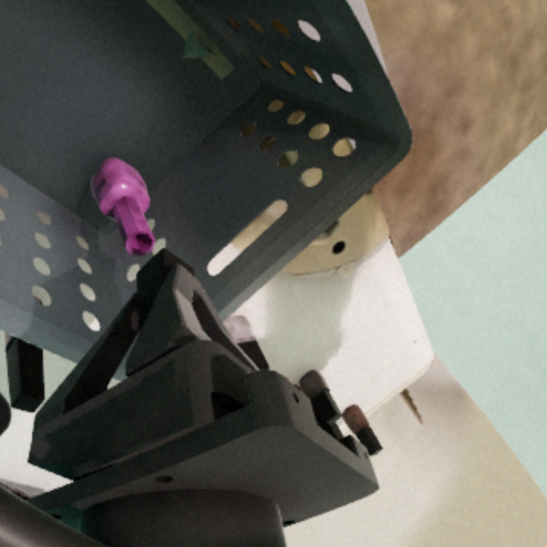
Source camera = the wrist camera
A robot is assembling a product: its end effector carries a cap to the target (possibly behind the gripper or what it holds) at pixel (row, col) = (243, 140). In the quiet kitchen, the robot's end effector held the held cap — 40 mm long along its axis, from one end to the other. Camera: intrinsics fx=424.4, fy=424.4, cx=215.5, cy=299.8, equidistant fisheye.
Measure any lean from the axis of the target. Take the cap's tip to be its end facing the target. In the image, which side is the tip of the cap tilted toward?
Right
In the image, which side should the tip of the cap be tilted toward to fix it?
Left
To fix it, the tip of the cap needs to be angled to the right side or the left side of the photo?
It needs to be angled to the left side.
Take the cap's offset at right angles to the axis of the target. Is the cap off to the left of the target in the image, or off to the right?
It's off to the right.
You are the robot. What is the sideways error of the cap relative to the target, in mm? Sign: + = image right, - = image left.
+5.6 mm
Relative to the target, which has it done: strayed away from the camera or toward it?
away
